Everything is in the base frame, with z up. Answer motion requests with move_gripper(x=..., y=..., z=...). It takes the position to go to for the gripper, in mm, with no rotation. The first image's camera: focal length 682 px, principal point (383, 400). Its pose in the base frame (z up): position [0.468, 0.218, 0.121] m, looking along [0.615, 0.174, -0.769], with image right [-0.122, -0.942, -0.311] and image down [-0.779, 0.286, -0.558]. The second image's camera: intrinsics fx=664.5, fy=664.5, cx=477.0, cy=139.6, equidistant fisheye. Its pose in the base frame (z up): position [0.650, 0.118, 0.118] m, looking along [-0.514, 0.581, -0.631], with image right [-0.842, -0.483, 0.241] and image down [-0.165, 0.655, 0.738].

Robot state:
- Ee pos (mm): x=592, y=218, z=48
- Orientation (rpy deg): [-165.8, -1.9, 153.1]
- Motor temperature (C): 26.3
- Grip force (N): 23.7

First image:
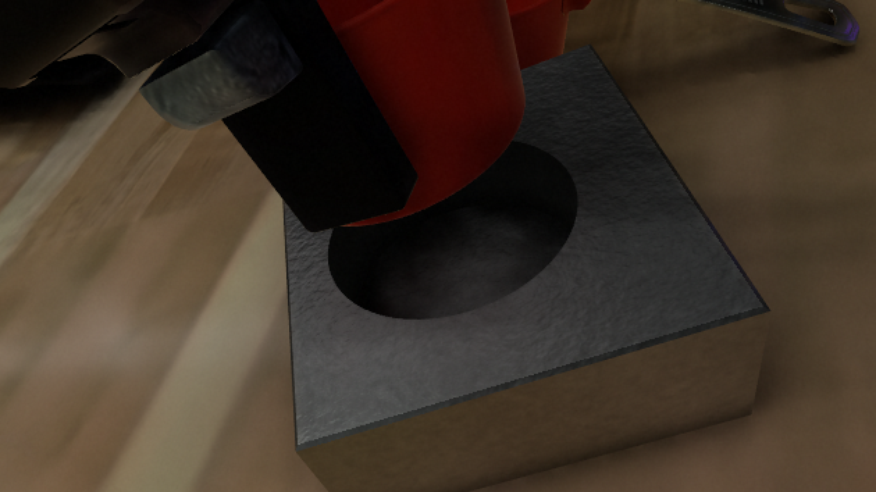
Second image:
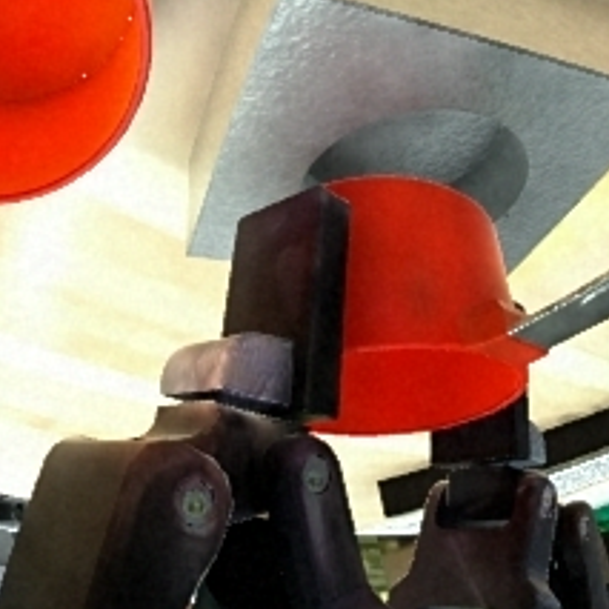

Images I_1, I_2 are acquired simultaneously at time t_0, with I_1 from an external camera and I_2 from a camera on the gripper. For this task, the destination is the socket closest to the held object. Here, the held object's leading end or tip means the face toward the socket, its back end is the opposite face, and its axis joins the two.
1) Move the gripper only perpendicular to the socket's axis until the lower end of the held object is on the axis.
move_gripper(x=582, y=214, z=48)
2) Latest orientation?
[-165.8, -1.9, 153.1]
